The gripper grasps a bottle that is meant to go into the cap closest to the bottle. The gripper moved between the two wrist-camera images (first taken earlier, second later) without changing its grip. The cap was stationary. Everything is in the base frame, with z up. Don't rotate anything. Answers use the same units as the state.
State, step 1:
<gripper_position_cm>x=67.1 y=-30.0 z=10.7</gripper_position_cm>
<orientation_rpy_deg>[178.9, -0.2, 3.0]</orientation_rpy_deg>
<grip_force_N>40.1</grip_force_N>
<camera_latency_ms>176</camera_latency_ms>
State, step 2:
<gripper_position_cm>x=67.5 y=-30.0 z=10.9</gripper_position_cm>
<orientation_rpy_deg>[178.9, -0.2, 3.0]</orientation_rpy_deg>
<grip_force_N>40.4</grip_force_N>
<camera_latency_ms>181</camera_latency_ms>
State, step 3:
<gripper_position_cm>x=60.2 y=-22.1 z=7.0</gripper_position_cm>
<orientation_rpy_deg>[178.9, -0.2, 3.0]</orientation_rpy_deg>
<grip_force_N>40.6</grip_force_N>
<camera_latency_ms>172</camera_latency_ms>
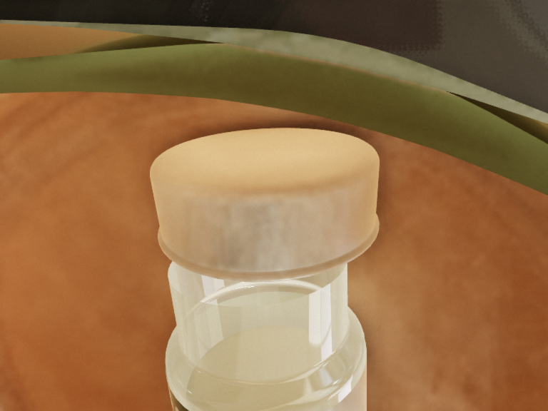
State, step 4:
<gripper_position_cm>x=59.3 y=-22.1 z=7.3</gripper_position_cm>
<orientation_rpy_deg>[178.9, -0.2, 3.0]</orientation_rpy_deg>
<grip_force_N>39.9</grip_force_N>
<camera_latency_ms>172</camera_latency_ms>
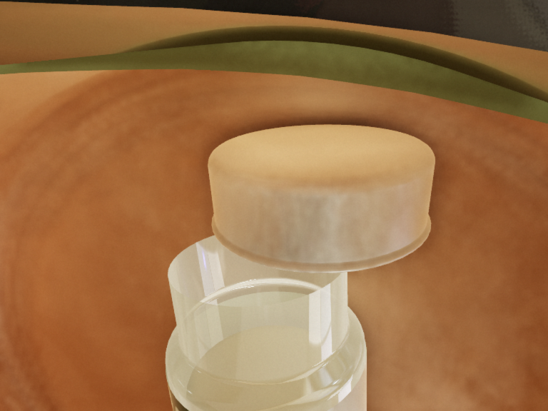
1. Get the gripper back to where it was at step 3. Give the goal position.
x=60.2 y=-22.1 z=7.0
